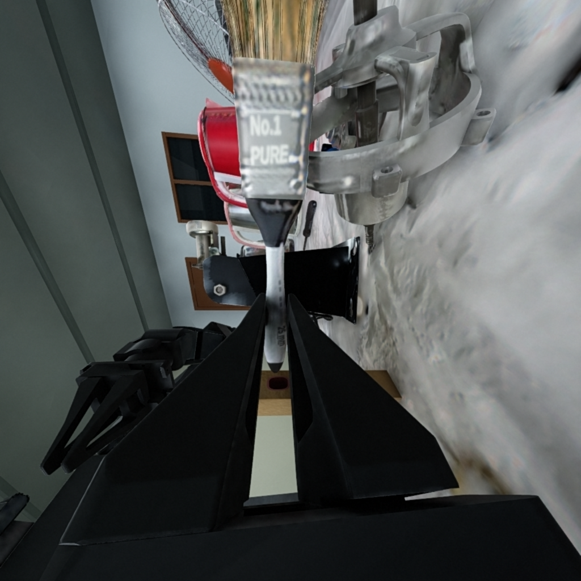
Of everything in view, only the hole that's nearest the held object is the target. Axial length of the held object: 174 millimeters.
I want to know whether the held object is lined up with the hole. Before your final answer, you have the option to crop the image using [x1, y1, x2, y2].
[240, 310, 340, 410]
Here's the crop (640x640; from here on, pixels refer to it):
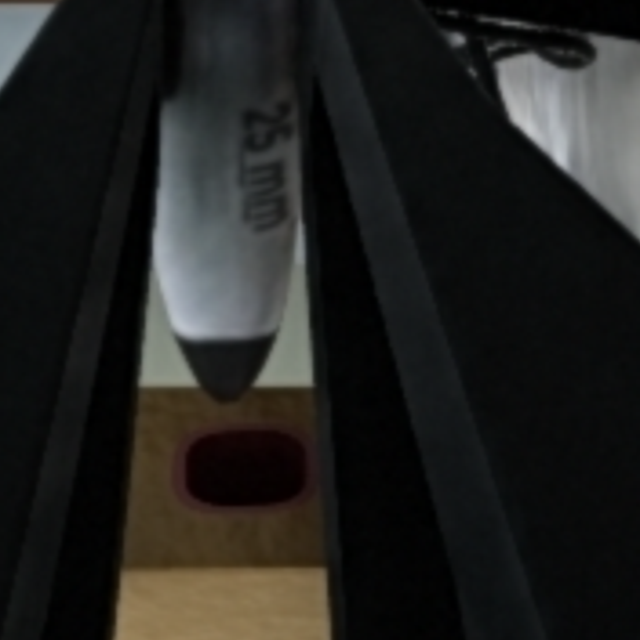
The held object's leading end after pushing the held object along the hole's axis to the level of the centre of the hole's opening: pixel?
(226, 431)
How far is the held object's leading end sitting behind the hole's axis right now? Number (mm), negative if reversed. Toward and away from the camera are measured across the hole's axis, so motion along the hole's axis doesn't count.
4
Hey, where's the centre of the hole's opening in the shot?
(246, 467)
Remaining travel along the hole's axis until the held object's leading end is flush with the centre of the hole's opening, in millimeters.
7 mm
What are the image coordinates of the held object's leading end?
(227, 391)
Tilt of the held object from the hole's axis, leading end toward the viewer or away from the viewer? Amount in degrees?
0.2° toward
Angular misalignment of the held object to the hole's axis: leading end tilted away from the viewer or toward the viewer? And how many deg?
0.2° toward
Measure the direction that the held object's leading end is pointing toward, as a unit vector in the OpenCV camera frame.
[-0.02, 0.86, 0.51]
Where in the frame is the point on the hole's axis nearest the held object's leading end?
(247, 427)
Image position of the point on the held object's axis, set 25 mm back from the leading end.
(221, 234)
